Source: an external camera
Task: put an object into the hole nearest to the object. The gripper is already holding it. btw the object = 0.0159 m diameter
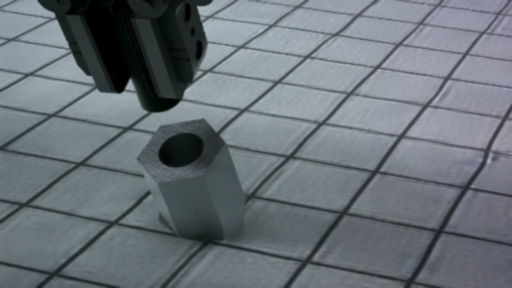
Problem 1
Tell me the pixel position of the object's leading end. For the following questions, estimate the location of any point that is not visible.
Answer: (161, 96)
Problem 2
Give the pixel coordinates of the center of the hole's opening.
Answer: (181, 150)
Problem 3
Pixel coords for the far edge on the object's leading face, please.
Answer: (156, 83)
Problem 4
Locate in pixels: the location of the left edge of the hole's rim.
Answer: (159, 158)
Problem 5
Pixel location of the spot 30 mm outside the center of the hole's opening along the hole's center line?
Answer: (158, 90)
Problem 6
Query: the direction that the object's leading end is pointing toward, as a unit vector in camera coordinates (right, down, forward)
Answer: [0.21, 0.69, 0.69]
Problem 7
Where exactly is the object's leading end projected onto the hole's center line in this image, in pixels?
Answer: (163, 104)
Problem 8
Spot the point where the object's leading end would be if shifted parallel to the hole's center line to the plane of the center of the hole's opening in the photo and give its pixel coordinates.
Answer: (179, 142)
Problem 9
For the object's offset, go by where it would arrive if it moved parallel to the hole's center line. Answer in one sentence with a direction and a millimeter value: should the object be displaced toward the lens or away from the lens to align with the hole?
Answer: It should be displaced 4 mm toward the lens.
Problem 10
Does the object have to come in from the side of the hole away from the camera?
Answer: Yes
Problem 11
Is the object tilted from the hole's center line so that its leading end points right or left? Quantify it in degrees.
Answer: Left, 1 degree
